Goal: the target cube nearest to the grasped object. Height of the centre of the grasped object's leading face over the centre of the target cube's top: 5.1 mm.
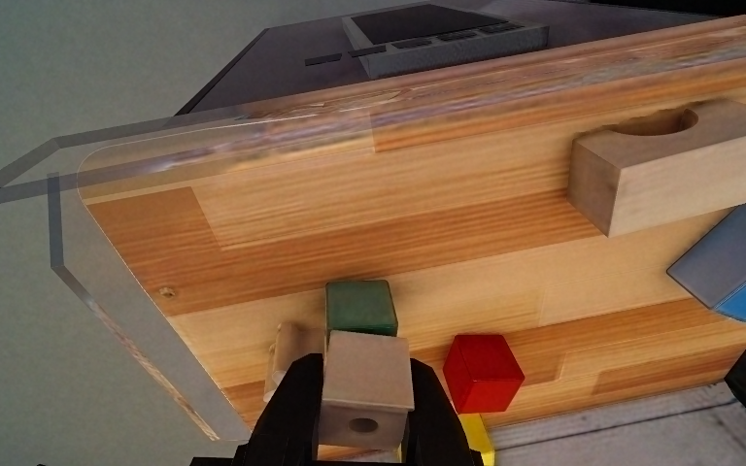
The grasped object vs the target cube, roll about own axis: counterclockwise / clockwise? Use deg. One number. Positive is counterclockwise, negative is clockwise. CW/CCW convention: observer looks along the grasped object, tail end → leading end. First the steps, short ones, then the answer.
Across its leading end, its midline runs from (327, 352) to (401, 360)
Matched to the target cube, that would run from (327, 354) to (401, 358)
So it's rolled about 6° clockwise
So: -6
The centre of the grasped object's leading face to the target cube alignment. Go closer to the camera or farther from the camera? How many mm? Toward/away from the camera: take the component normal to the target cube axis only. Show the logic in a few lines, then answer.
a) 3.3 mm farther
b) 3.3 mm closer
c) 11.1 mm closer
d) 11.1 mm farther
Leading end at (364, 356), target cube at (362, 351)
Gap along the axis ≈ 5.1 mm
Pushed straight on, it lands at (363, 346)
Its miss has a component of 5.0 px closer to the camera
Scale that way ≈ 1.52 px/mm
Offset = 5.0 / 1.52 = 3.3 mm
So: a
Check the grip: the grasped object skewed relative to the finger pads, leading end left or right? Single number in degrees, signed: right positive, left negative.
0
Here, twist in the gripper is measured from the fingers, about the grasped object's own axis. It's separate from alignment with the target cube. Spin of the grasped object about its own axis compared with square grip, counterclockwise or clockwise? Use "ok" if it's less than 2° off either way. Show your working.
Across its leading end, its midline runs from (327, 352) to (401, 360)
Square in the fingers, that would run from (327, 355) to (401, 357)
So it's rolled about 6° clockwise
So: Clockwise
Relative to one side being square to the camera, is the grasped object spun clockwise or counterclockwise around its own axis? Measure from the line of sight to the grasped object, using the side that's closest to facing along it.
Clockwise
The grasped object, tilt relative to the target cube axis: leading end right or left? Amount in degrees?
Right, 8°
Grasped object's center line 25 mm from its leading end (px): (362, 416)
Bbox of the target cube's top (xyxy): [327, 325, 399, 375]
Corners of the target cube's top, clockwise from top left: (327, 329), (399, 325), (392, 370), (328, 375)
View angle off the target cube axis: 53°
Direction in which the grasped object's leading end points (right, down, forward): [0.01, -0.57, 0.82]
